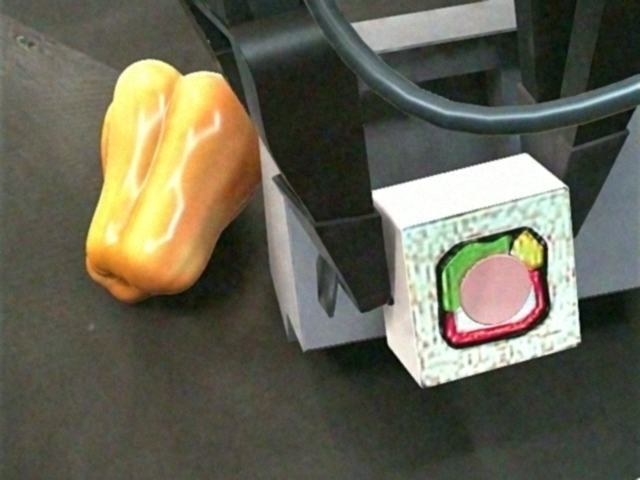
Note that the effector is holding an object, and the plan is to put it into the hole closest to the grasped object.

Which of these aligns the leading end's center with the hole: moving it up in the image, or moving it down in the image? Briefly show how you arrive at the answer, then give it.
Leading end at [456, 249], hole at [424, 164]
Gap along the axis ≈ 29.0 mm
Pushed straight in, it lands at [423, 201]
Its miss has a component of 37.8 px down in the image
Scale that way ≈ 4.06 px/mm
Offset = 37.8 / 4.06 = 9.3 mm
Answer: Up
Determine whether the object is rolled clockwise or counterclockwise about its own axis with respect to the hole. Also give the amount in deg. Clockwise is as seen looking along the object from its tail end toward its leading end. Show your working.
Across its leading end, its midline runs from [377, 270] to [534, 229]
Matched to the hole, that would run from [376, 268] to [534, 231]
So it's rolled about 1° counterclockwise
Answer: Counterclockwise, 1°
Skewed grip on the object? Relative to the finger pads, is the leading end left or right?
Right
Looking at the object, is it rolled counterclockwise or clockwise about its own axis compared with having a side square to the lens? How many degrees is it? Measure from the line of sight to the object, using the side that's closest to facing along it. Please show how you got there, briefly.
Across its leading end, its midline runs from [377, 270] to [534, 229]
Square to the camera, that would run from [395, 308] to [517, 190]
So it's rolled about 34° clockwise
Answer: Clockwise, 34°
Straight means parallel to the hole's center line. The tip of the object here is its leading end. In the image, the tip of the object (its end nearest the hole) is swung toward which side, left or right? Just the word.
left
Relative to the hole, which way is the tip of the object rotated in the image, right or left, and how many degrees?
Left, 6 degrees
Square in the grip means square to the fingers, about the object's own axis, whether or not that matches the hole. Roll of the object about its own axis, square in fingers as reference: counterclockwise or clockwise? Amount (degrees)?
Clockwise, 2°
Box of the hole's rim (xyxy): [332, 67, 511, 258]
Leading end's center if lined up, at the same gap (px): [457, 209]
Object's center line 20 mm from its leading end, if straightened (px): [481, 286]
